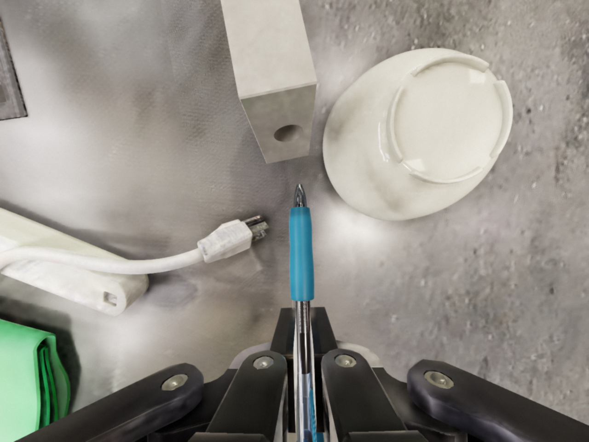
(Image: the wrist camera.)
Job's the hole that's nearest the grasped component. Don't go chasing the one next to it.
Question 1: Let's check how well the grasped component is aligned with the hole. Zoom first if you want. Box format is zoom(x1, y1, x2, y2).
zoom(190, 90, 390, 290)
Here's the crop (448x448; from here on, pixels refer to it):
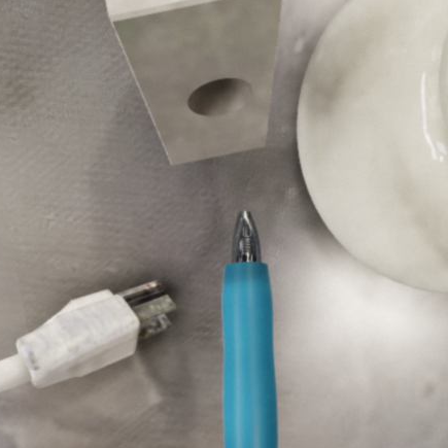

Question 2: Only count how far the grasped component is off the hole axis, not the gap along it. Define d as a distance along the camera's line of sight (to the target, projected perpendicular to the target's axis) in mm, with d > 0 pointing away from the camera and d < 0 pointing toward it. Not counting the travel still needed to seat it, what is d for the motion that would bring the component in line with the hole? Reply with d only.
-3

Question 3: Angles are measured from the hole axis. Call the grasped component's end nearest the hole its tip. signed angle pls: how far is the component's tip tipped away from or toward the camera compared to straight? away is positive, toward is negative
+4°

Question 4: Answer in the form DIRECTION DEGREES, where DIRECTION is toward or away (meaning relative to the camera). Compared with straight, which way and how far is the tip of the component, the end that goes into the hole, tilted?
away 4

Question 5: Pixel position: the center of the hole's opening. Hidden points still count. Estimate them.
[220, 98]

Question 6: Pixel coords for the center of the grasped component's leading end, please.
[244, 212]

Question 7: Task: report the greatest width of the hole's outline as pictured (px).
67 px

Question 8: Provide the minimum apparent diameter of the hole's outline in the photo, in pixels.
35 px

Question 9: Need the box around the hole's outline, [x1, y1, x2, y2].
[187, 78, 253, 115]

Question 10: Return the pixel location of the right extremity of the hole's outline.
[253, 90]

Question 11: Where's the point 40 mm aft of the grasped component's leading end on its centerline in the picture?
[250, 395]

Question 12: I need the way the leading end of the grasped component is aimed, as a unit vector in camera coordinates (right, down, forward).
[-0.03, -0.99, 0.16]

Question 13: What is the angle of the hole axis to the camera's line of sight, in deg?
61°

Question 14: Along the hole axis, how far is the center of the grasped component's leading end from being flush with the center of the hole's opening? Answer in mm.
26 mm

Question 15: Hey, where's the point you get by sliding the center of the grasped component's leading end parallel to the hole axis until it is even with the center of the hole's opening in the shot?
[222, 105]
